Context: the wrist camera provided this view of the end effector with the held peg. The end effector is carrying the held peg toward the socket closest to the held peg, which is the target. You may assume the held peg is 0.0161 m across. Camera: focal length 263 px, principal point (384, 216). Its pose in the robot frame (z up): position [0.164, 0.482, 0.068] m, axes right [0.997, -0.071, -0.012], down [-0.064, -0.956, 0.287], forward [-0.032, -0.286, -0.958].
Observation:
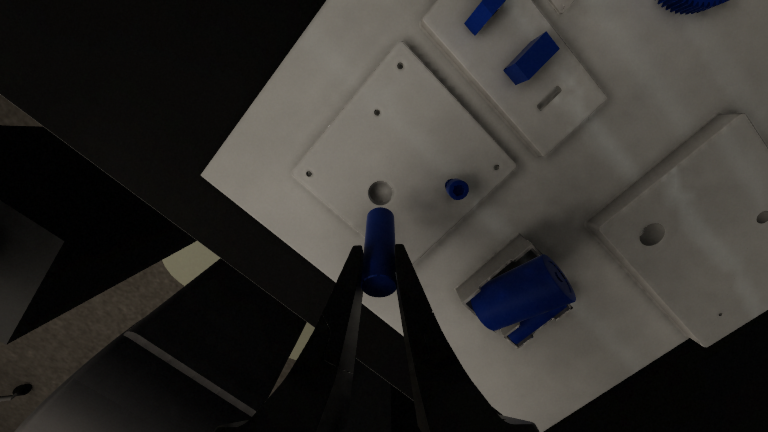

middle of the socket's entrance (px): (380, 193)
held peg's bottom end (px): (380, 217)
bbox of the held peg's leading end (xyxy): [366, 206, 394, 228]
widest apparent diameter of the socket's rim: 25 px
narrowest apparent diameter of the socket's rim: 24 px
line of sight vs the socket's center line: 12°
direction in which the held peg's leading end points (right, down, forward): [0.00, -0.62, 0.79]
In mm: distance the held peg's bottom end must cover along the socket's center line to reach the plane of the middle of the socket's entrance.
Hard to tell when looking along the axis: roughly 22 to 42 mm. A look from the side would settle it.
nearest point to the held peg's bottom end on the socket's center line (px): (379, 205)
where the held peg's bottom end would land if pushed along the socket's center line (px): (381, 204)
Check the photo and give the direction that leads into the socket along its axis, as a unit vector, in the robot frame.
[0.00, 0.00, -1.00]
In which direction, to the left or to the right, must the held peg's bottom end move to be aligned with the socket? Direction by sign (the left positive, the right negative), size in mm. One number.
0.8
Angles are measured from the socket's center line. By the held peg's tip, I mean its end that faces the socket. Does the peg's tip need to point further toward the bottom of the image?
Yes
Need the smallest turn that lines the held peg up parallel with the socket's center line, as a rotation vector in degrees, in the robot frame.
[-21, 1, 0]
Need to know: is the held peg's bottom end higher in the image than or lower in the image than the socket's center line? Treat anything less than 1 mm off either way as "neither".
lower
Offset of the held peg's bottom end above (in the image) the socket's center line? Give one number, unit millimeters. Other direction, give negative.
-7.7
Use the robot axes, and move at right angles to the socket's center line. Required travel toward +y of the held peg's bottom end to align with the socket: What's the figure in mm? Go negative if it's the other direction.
7.8
